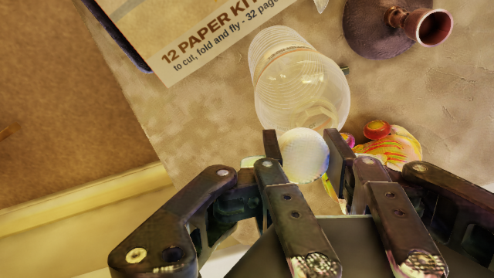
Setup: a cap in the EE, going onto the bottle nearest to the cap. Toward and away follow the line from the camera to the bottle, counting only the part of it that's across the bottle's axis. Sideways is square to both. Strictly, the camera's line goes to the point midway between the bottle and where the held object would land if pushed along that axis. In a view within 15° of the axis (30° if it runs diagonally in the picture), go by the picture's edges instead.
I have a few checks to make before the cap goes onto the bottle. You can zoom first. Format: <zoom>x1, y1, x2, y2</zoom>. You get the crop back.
<zoom>250, 60, 390, 200</zoom>
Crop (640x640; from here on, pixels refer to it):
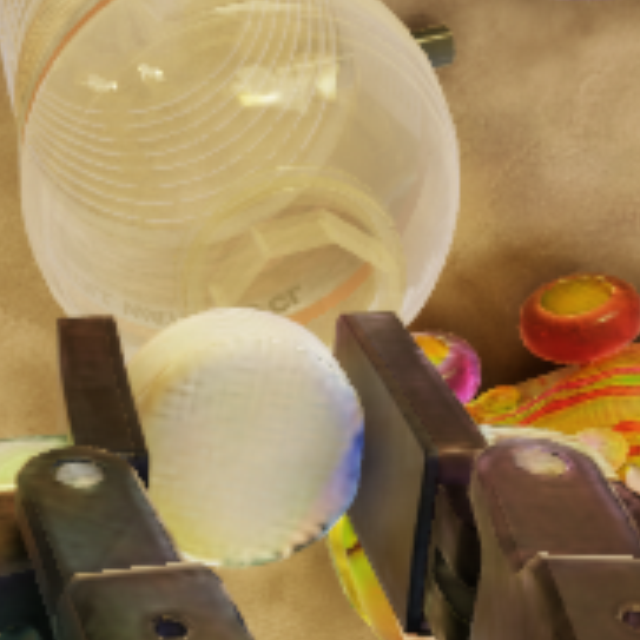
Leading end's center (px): (228, 423)
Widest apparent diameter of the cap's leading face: 247 px
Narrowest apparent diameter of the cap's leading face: 222 px
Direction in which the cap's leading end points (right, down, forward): [-0.02, -0.34, 0.94]
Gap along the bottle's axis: 11 mm
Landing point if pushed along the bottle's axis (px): (211, 379)
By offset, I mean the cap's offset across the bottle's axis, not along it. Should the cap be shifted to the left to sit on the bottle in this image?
No
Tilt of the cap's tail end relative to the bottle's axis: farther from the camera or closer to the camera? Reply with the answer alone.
Closer
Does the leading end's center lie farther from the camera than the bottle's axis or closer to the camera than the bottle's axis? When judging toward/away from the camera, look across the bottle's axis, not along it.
Farther
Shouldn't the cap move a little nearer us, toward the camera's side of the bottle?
Yes
